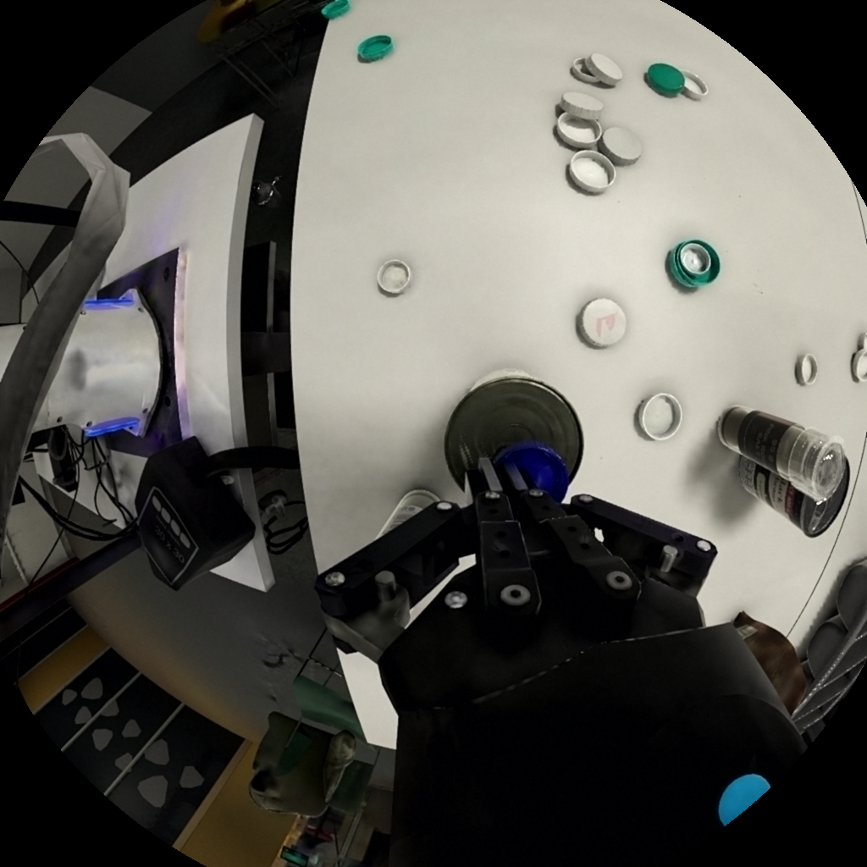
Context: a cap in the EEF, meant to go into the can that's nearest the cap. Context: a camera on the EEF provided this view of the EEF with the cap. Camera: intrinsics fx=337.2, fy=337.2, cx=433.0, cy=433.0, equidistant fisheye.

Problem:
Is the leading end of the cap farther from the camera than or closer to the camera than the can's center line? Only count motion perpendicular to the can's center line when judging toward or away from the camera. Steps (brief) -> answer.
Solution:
Leading end at x=527, y=475, can at x=514, y=448
Gap along the axis ≈ 6.2 mm
Pushed straight in, it lands at x=526, y=471
Its miss has a component of 24.4 px farther from the camera
Scale that way ≈ 1.8 px/mm
Offset = 24.4 / 1.8 = 13.6 mm
So: Farther
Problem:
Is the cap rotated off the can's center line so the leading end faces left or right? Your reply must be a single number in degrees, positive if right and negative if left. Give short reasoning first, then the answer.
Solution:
Leading end at x=527, y=475
10 mm back along its center line: x=528, y=483
If it were straight, that would be at x=528, y=482
The difference has a component of 0.0 px left
At about 2.03 px/mm, that's 0.0 / 2.03 = 0.0 mm
Its back end leans asin(0.0 / 10) = 0° that way
So: 0
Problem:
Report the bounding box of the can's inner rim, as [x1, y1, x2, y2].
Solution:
[445, 378, 582, 511]
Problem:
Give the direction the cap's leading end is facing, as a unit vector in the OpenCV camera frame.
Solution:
[0.18, -0.29, 0.94]
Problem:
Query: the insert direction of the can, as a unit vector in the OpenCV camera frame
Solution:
[0.19, -0.24, 0.95]
